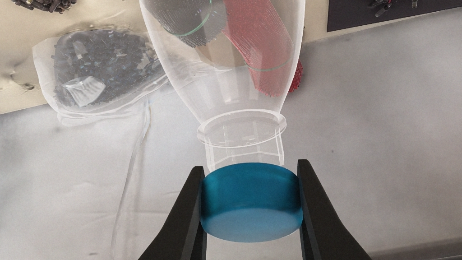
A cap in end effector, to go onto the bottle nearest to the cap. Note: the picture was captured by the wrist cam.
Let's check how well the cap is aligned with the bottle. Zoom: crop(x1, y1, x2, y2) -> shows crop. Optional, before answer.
crop(170, 110, 320, 260)
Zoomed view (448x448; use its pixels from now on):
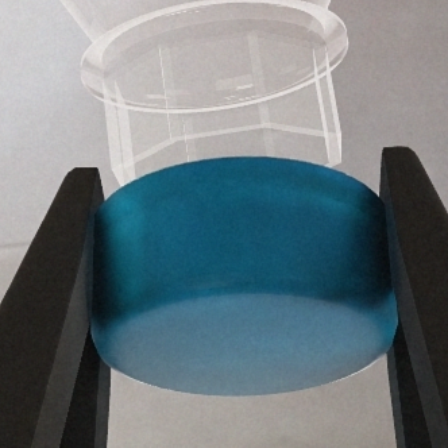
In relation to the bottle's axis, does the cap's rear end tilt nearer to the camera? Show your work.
If it were straight, the cap would be seen about 75° from end-on
It's seen about 64° from end-on
Its rear end leans 75 - 64 = 11° nearer to the camera, so its leading end points further from the camera
=> Yes
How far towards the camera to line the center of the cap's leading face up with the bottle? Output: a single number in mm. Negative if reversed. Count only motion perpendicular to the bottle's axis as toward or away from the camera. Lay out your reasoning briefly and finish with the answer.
Leading end at (239, 225), bottle at (229, 165)
Gap along the axis ≈ 7.0 mm
Pushed straight on, it lands at (231, 165)
Its miss has a component of 0.3 px further from the camera
Scale that way ≈ 2.68 px/mm
Offset = 0.3 / 2.68 = 0.1 mm
=> 0.1
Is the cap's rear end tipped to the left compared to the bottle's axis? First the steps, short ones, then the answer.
Leading end at (239, 225)
10 mm back along its center line: (243, 310)
If it were straight, that would be at (252, 315)
The difference has a component of 8.4 px to the left
At about 9.34 px/mm, that's 8.4 / 9.34 = 0.9 mm
Its rear end leans asin(0.9 / 10) = 5° that way, so its leading end points to the right
=> Yes
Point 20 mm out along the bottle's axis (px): (254, 343)
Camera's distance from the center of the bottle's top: 15.7 cm
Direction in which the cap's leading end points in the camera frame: [-0.02, -0.84, 0.54]
